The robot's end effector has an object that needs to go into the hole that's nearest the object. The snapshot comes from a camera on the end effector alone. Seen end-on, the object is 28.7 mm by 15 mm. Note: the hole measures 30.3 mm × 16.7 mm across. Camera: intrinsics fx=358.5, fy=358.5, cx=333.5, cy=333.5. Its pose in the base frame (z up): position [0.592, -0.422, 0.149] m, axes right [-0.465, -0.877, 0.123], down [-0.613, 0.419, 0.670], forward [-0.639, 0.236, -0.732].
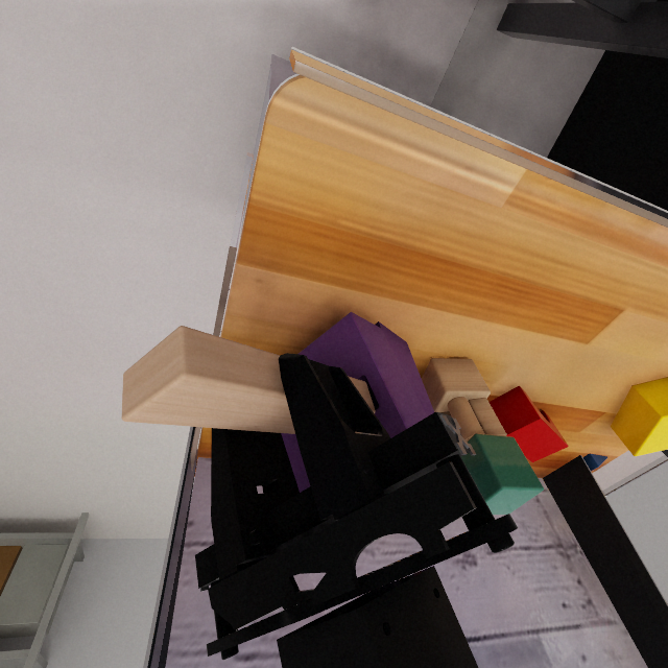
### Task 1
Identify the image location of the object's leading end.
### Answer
x=345, y=409
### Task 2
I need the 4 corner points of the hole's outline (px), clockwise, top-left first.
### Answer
x=316, y=407, x=364, y=374, x=380, y=407, x=327, y=440
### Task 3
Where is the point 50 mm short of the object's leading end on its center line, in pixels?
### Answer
x=262, y=394
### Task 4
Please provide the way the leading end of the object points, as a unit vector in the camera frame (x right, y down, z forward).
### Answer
[0.59, 0.26, 0.76]
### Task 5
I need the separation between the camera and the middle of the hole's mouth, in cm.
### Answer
16.4 cm
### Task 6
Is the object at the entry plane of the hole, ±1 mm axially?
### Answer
yes
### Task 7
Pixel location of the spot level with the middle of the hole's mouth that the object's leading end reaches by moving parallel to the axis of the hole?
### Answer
x=346, y=409
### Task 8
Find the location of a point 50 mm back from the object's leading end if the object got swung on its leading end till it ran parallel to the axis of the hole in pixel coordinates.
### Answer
x=262, y=395
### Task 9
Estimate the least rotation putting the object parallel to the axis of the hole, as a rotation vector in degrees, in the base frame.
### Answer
[0, 0, 0]
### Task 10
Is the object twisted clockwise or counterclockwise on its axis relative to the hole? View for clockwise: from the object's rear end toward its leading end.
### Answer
clockwise
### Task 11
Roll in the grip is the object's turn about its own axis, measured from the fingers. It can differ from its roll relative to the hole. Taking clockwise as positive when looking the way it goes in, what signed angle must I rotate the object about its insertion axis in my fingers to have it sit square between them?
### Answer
-7°
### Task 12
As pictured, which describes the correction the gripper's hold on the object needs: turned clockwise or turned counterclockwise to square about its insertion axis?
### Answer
It needs to be turned counterclockwise.
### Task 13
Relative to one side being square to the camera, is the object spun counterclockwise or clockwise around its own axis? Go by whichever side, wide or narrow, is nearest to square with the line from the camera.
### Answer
counterclockwise
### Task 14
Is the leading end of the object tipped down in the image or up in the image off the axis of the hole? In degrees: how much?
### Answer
0°
